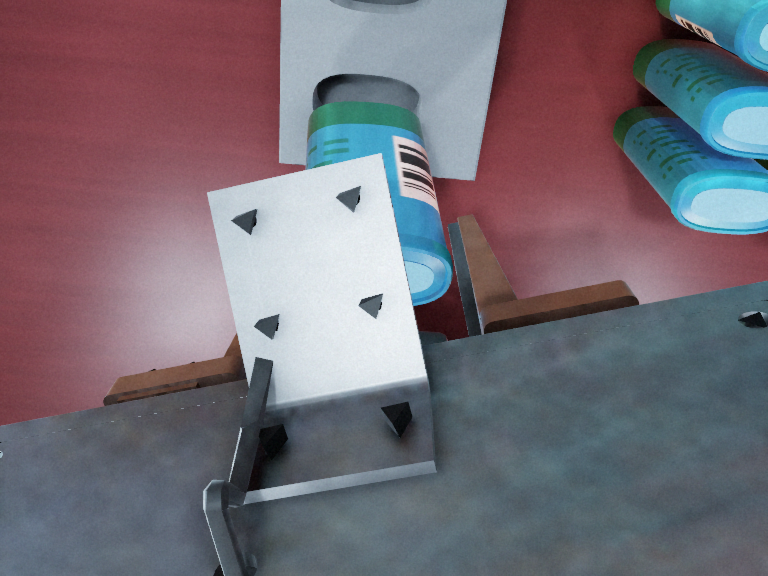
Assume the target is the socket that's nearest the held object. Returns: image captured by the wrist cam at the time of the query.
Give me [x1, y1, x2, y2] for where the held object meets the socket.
[260, 40, 450, 230]
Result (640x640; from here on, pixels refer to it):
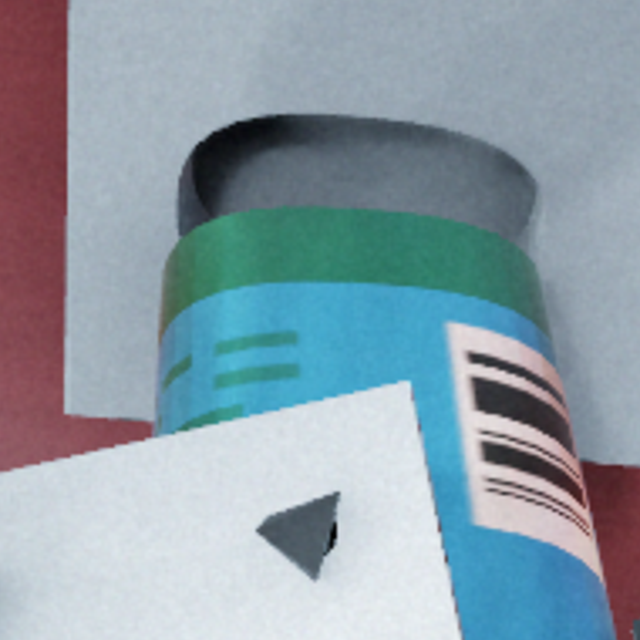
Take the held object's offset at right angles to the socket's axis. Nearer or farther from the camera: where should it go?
nearer
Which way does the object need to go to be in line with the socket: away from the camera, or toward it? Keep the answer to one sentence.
It needs to go toward the camera.
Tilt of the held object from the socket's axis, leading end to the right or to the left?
left
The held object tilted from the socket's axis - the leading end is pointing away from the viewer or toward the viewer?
toward
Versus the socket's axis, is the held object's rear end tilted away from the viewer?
yes
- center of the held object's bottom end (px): (353, 304)
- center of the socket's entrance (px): (360, 220)
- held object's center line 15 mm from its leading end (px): (359, 380)
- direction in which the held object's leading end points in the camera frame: [-0.06, -0.67, 0.74]
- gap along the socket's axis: 19.7 mm
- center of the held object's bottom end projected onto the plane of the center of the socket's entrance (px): (359, 244)
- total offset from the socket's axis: 2.7 mm
